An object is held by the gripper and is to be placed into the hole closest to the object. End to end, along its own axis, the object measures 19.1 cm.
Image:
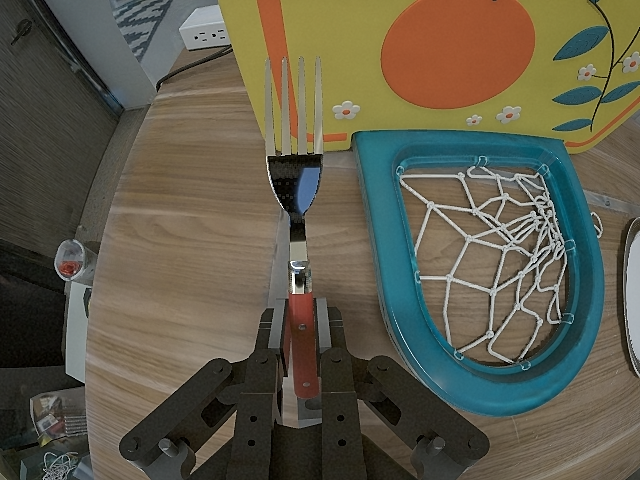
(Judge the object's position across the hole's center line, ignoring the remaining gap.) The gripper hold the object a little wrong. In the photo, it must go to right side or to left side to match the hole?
Right side
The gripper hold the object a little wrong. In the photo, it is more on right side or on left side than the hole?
Left side
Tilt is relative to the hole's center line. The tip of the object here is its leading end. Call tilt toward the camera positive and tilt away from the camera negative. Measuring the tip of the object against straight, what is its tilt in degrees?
-4.6°
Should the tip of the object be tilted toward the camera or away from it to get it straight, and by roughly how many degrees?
Toward the camera, 4.6°
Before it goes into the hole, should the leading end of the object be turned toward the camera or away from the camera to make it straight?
toward
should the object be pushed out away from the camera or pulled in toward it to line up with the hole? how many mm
pulled in toward the camera, 2.5 mm
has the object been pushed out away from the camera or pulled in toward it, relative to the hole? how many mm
pushed out away from the camera, 2.5 mm
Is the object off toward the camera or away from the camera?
away from the camera
